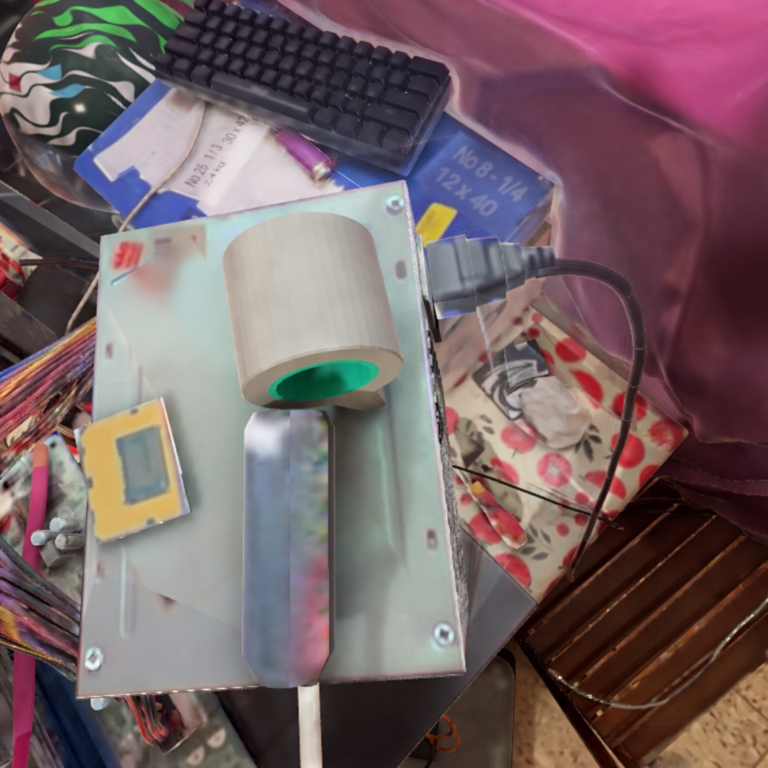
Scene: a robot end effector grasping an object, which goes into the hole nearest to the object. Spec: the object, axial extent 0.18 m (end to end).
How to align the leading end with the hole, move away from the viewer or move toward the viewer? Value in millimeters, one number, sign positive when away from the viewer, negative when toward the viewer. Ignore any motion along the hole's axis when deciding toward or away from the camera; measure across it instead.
-9.8

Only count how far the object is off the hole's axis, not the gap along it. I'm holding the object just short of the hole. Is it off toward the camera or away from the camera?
It's off away from the camera.

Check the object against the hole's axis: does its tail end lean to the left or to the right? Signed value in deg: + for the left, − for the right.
9

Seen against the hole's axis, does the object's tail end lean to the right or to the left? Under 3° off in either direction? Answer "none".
left

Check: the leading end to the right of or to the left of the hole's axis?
left

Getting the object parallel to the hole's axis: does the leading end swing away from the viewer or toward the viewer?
away
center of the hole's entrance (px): [324, 382]
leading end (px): [290, 408]
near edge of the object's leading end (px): [287, 405]
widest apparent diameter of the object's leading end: 75 px
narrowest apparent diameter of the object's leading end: 5 px
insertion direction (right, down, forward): [-0.21, -0.93, 0.30]
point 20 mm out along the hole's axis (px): [340, 464]
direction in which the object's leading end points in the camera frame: [-0.03, -0.99, 0.11]
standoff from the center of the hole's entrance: 1.8 mm
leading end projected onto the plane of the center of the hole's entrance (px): [289, 401]
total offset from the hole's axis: 13.5 mm
